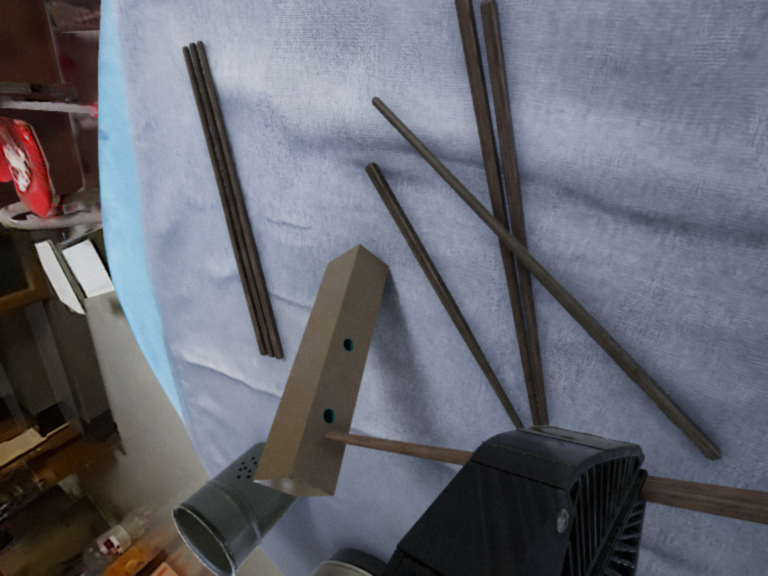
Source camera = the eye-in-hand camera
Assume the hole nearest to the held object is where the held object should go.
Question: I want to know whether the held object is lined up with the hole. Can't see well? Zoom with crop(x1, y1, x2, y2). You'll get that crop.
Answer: crop(290, 400, 390, 500)
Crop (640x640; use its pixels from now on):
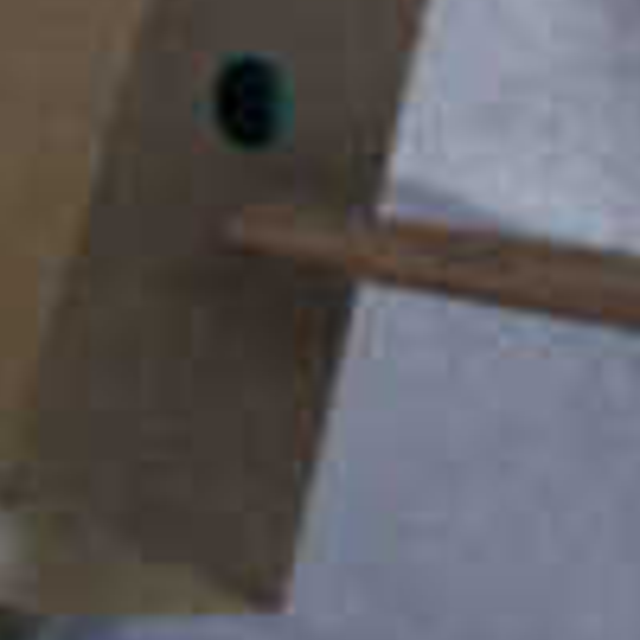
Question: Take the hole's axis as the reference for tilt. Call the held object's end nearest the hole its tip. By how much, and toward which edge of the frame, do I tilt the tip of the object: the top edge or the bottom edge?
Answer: 13° toward the bottom edge
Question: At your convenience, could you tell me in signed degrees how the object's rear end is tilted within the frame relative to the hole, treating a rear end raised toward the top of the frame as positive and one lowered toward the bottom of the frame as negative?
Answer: -13°
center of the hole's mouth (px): (251, 102)
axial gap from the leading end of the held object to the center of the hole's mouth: 4 mm
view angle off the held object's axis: 44°
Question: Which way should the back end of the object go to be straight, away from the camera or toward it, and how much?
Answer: Toward the camera, 5 degrees.
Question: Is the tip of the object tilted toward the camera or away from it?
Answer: toward
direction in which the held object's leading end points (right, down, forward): [-0.77, 0.10, 0.63]
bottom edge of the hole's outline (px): (258, 149)
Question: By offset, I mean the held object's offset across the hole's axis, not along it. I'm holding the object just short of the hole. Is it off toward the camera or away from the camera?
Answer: It's off toward the camera.
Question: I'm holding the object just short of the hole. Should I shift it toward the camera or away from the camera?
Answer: I should shift it away from the camera.
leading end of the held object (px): (244, 227)
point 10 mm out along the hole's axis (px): (331, 84)
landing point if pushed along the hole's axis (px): (213, 233)
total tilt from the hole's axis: 14°
